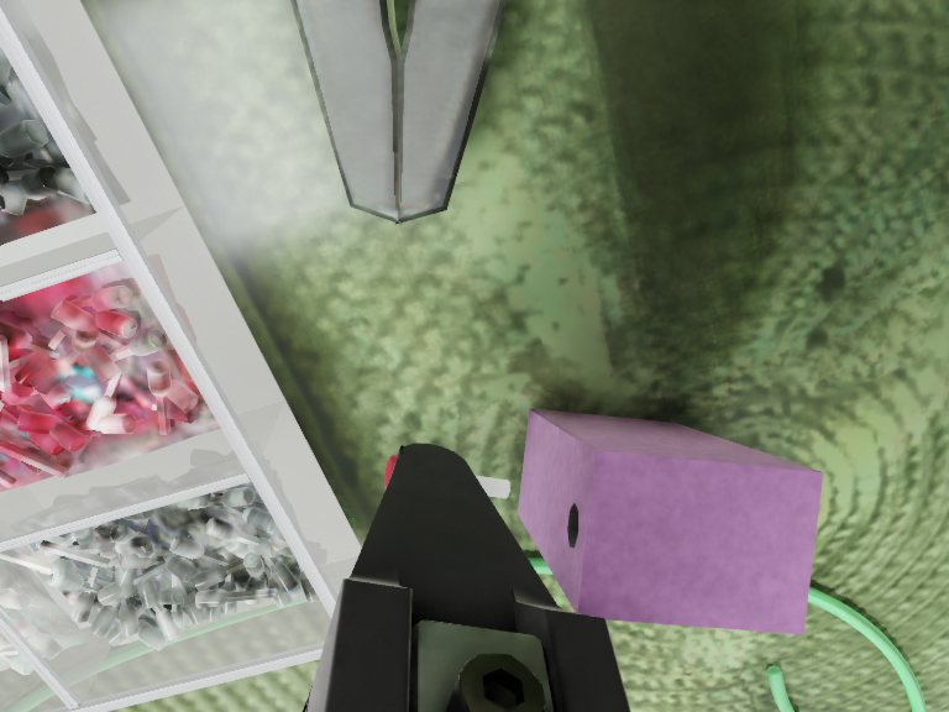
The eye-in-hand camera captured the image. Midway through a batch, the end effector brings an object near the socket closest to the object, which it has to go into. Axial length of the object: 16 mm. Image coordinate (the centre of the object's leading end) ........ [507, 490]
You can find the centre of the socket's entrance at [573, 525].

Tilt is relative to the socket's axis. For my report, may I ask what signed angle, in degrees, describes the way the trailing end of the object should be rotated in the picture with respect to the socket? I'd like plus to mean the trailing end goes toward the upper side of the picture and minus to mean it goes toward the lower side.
-3°

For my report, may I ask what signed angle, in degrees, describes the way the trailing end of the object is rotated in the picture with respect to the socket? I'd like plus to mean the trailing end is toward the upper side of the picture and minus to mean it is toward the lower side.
+3°

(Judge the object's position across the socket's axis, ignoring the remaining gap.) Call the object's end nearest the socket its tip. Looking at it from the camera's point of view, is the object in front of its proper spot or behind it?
behind

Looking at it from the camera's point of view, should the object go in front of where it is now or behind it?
front

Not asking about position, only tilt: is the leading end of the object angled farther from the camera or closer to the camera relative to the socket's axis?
farther

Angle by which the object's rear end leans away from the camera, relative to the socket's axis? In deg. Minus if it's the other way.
-12

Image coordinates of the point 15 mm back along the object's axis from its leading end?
[391, 473]

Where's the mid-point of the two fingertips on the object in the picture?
[413, 456]

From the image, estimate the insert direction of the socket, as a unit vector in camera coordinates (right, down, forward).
[0.99, 0.11, 0.09]

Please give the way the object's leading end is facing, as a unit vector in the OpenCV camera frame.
[0.94, 0.19, 0.28]

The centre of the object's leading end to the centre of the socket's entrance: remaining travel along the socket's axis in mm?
8.1 mm

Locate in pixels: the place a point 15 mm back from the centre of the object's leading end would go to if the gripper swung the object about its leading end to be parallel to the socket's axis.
[388, 479]

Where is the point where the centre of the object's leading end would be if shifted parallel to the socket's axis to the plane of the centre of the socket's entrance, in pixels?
[570, 496]

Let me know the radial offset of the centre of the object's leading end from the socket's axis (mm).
4.2 mm
